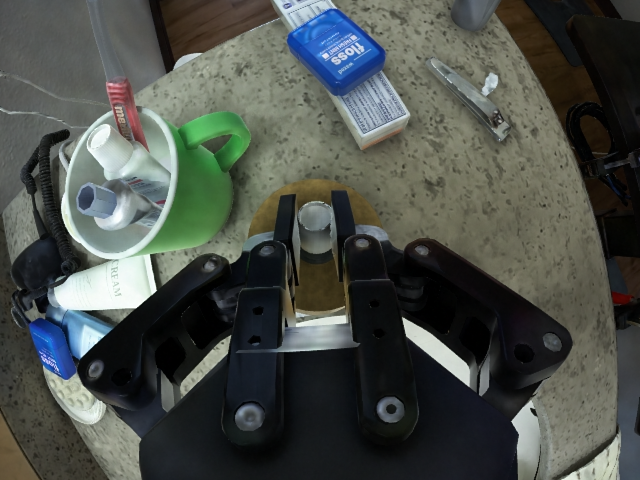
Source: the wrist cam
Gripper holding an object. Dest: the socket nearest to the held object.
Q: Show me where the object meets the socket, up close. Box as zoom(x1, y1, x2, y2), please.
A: zoom(260, 210, 360, 310)
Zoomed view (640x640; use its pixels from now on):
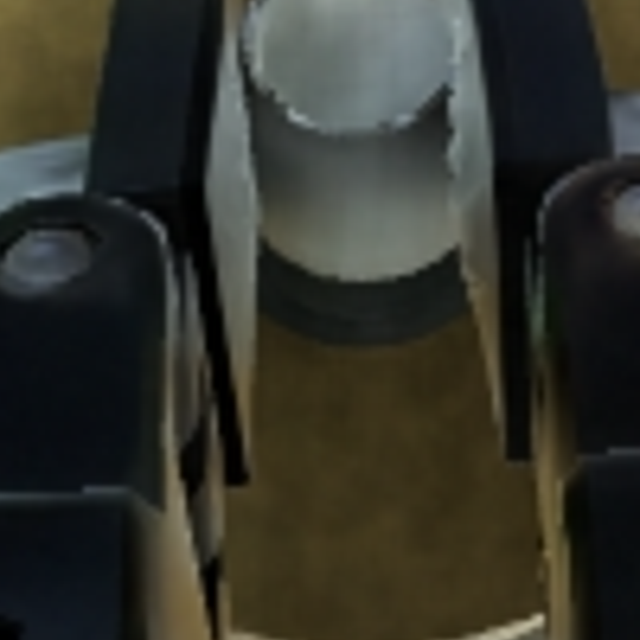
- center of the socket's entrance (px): (363, 196)
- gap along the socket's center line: 8.6 mm

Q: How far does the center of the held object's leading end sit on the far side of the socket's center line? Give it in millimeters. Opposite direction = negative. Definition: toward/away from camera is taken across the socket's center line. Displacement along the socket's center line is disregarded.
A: -0.7

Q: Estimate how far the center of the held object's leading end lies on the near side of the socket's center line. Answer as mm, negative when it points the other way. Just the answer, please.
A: 0.7
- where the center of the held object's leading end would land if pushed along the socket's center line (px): (363, 205)
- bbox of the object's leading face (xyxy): [241, 62, 492, 285]
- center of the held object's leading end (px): (366, 171)

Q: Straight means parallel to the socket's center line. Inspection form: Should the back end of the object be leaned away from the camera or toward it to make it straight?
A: The back end should be leaned 9° toward the camera.

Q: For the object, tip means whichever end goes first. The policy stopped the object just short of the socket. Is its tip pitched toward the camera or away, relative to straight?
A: Its tip is pitched toward the camera.
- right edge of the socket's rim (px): (490, 210)
